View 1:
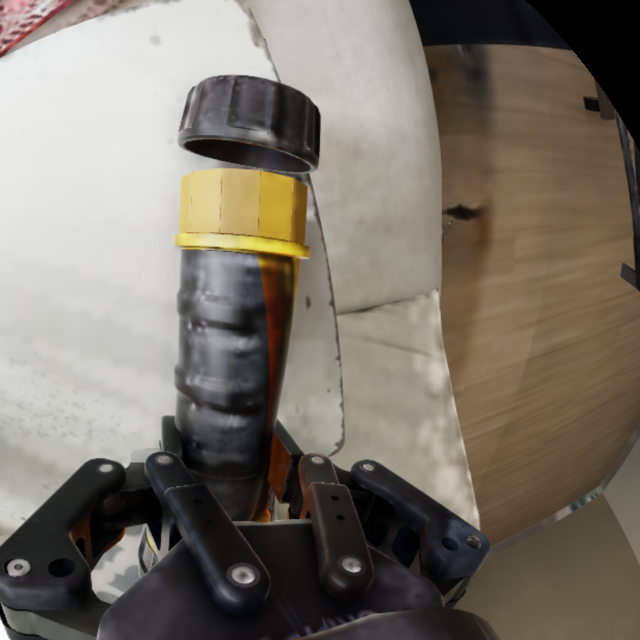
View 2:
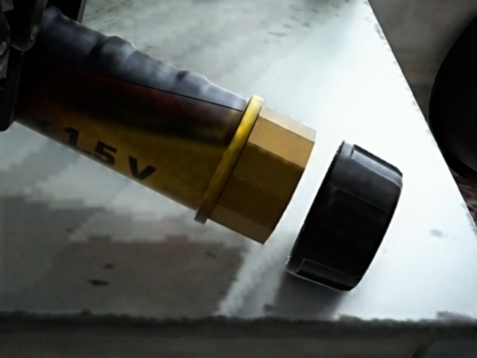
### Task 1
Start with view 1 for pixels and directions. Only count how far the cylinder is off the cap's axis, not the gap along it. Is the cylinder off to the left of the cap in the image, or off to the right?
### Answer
It's off to the right.
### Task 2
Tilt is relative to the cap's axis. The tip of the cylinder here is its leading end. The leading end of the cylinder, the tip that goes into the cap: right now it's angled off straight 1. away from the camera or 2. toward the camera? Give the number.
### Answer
1
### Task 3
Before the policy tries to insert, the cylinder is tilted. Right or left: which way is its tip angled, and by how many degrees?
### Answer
Left, 7 degrees
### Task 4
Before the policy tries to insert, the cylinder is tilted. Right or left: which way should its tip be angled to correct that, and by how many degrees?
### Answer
Right, 7 degrees
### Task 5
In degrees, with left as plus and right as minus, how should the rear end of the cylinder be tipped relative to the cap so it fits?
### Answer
+7°
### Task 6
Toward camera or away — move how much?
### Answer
2.1 mm away from the camera.
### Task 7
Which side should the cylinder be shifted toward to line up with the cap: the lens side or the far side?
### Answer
the far side
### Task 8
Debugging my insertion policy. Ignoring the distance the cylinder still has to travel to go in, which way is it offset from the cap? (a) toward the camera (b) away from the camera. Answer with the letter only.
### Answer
a
